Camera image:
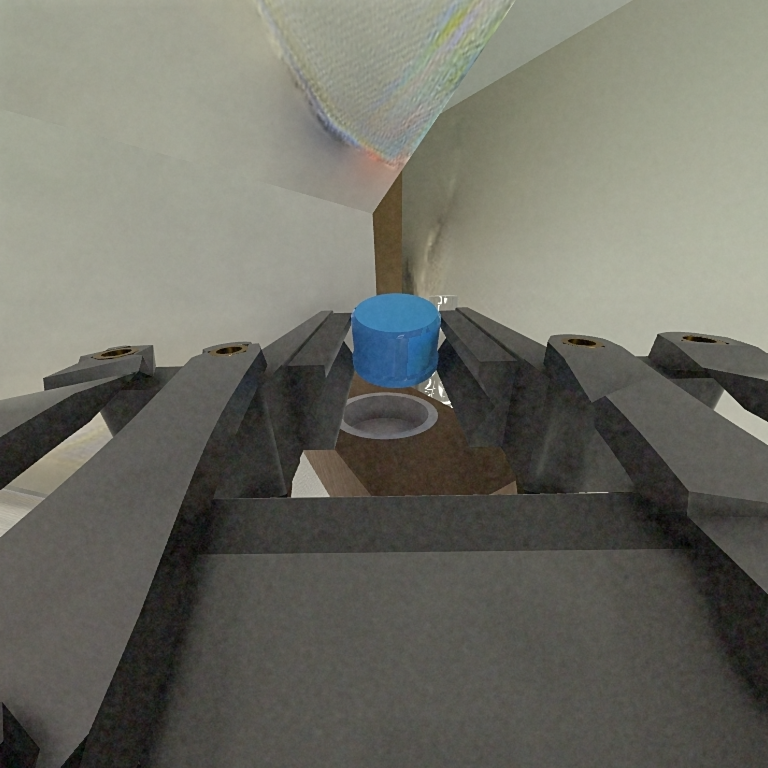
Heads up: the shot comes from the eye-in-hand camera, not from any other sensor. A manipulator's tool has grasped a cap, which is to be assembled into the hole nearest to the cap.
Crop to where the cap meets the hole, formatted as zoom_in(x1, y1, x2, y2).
zoom_in(270, 240, 480, 450)
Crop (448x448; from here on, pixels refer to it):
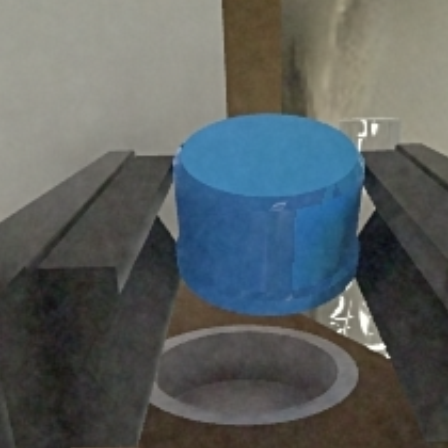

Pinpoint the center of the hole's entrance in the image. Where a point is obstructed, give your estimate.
(245, 366)

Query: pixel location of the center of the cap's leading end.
(267, 255)

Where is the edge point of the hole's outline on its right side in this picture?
(337, 366)

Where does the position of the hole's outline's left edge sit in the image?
(153, 366)

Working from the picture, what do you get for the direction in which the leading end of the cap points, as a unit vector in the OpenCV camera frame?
[0.02, 0.75, 0.66]

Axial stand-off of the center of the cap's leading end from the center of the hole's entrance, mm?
24.3 mm

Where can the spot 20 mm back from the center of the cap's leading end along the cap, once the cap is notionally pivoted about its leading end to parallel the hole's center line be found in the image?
(267, 142)

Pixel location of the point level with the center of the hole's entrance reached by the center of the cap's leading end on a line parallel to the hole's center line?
(266, 375)

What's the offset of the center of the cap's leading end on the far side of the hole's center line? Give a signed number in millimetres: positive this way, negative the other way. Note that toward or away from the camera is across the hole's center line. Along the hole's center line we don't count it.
-4.1

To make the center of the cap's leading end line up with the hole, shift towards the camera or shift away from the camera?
Away

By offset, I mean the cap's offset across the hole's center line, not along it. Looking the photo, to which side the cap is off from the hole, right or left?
Right

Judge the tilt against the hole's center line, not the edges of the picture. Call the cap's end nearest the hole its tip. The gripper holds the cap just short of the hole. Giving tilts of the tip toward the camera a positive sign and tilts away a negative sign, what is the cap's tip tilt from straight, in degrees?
-21°
